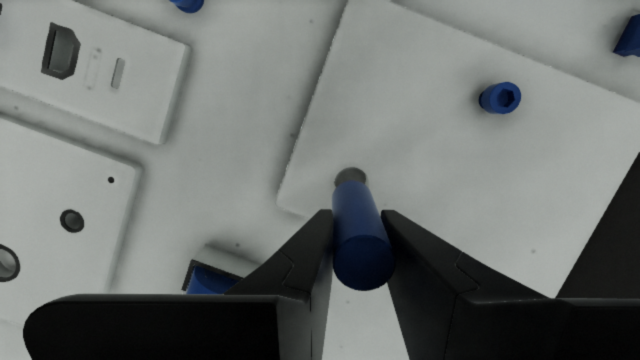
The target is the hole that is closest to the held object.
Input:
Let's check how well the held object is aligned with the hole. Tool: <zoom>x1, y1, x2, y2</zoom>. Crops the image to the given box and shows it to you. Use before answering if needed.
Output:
<zoom>270, 120, 420, 270</zoom>
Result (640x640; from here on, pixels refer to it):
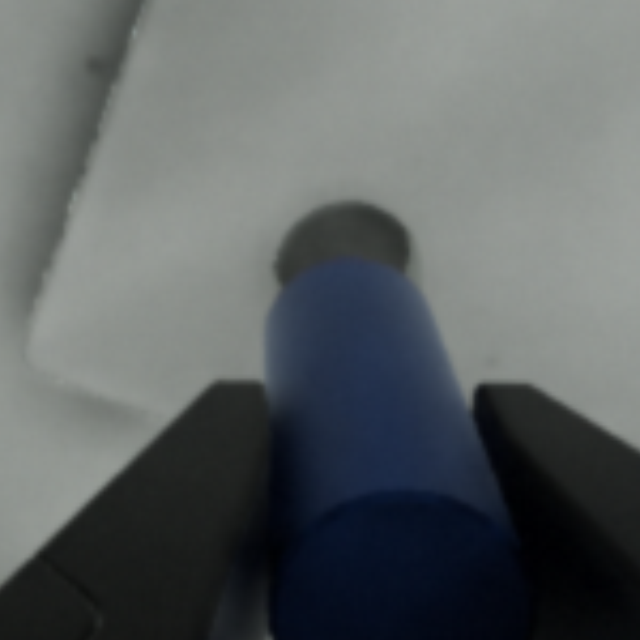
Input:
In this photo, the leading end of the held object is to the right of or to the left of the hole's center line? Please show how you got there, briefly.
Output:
Leading end at (349, 338), hole at (347, 275)
Gap along the axis ≈ 28.2 mm
Pushed straight in, it lands at (332, 277)
Its miss has a component of 15.1 px left
Scale that way ≈ 8.86 px/mm
Offset = 15.1 / 8.86 = 1.7 mm
Final answer: left
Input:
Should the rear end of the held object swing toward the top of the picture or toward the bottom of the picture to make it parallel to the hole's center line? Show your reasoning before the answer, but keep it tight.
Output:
Leading end at (349, 338)
30 mm back along its center line: (374, 472)
If it were straight, that would be at (376, 439)
The difference has a component of 33.5 px toward the bottom of the picture
At about 13.12 px/mm, that's 33.5 / 13.12 = 2.6 mm
Its rear end leans asin(2.6 / 30) = 5° that way, so its leading end points toward the top of the picture
Final answer: up
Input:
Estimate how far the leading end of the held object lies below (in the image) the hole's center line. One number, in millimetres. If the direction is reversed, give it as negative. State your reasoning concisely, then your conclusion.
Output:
Leading end at (349, 338), hole at (347, 275)
Gap along the axis ≈ 28.2 mm
Pushed straight in, it lands at (332, 277)
Its miss has a component of 1.9 px toward the bottom of the picture
Scale that way ≈ 8.66 px/mm
Offset = 1.9 / 8.66 = 0.2 mm
Final answer: 0.2
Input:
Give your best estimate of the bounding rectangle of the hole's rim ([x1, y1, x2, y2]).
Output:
[273, 201, 422, 347]
